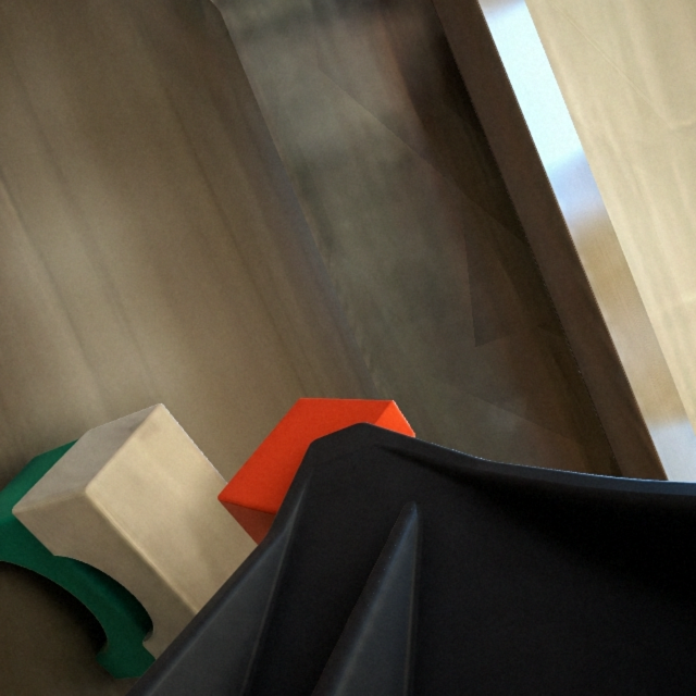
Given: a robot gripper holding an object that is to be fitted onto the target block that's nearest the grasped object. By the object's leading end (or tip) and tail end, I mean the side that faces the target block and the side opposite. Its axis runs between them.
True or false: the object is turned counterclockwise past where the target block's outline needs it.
True

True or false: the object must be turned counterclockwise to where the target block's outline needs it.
False

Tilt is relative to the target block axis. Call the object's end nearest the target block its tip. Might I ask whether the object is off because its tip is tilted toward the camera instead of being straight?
No

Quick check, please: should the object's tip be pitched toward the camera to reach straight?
Yes

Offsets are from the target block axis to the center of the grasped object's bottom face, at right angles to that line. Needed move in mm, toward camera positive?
14.5 mm

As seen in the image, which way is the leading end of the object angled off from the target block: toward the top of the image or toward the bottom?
top

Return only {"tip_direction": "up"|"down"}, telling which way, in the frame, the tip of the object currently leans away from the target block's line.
{"tip_direction": "up"}

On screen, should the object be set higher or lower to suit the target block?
higher

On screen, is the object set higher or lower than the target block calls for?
lower

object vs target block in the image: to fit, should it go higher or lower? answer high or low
high
